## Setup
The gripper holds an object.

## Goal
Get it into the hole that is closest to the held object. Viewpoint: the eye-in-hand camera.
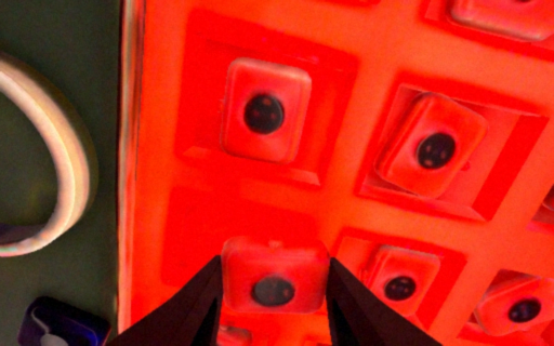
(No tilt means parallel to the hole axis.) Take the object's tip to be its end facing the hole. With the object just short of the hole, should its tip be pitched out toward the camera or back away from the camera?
Back away from the camera

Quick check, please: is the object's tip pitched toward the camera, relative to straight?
Yes

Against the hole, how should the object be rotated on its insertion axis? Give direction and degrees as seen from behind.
Clockwise 11°

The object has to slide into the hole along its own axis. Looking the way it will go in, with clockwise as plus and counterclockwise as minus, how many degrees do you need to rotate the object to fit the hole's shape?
+11°

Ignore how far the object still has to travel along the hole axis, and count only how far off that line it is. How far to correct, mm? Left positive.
18 mm

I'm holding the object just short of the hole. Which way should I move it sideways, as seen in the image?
Left.

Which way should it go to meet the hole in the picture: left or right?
Left

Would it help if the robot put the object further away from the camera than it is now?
Yes

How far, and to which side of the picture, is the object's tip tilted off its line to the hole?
2° to the left

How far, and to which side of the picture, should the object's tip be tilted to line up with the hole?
2° to the right
